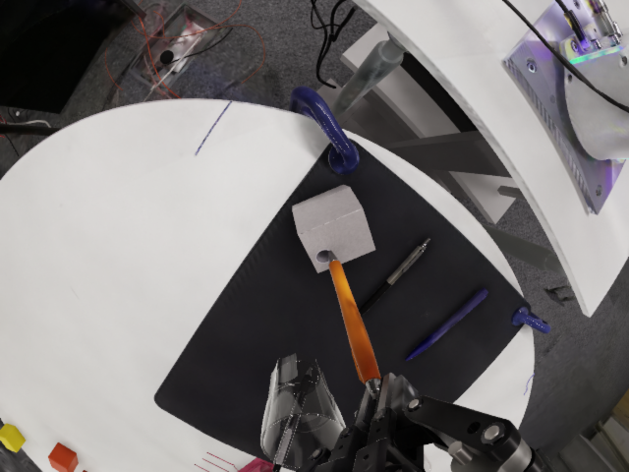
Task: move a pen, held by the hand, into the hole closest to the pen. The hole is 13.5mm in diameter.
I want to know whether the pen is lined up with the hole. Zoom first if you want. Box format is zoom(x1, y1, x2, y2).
zoom(270, 220, 370, 320)
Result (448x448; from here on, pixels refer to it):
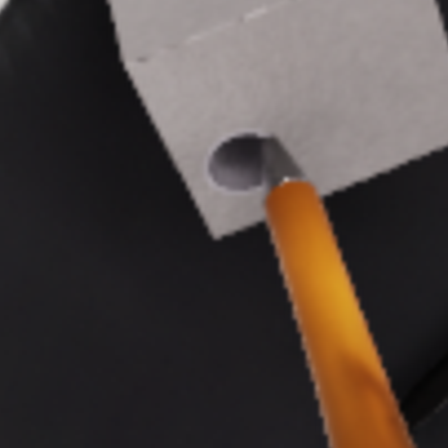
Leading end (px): [270, 139]
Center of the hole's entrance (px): [244, 163]
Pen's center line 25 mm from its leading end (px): [299, 228]
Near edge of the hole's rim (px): [235, 136]
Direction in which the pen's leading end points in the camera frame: [-0.16, -0.57, 0.81]
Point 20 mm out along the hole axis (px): [267, 234]
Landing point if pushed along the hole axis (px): [269, 136]
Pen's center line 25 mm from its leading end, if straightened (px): [302, 229]
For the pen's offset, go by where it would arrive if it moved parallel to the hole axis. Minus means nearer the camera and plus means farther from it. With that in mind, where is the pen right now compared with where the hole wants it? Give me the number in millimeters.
-4.2 mm
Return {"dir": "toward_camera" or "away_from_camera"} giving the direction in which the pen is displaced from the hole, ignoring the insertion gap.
{"dir": "toward_camera"}
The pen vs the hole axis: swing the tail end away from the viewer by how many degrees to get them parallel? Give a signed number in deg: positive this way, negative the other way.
1.2
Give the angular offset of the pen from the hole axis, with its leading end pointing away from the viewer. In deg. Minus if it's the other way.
1.2
